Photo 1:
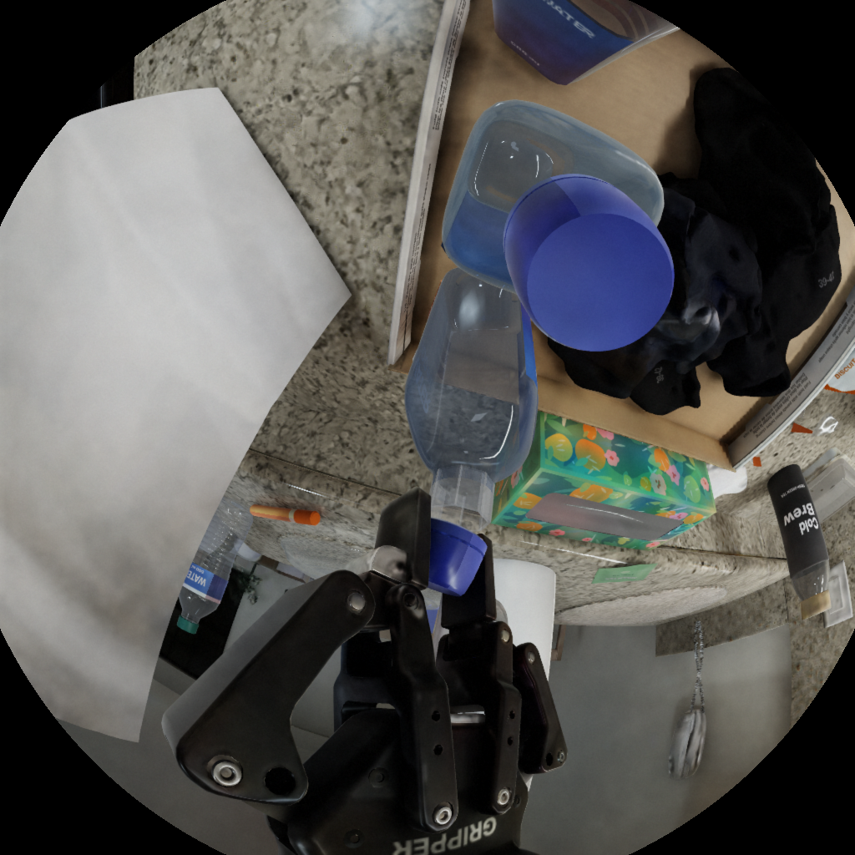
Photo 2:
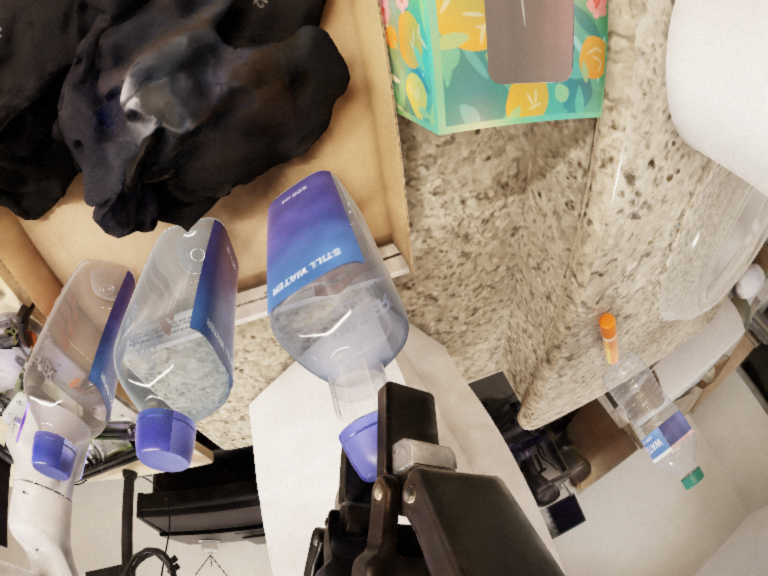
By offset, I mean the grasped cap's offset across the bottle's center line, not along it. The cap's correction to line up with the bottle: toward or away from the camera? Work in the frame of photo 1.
Toward

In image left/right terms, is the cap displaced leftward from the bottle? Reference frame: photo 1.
Yes

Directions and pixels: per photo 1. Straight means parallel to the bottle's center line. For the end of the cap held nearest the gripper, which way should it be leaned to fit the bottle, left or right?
right

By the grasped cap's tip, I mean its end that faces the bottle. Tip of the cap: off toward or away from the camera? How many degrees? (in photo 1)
Toward, 6.1°
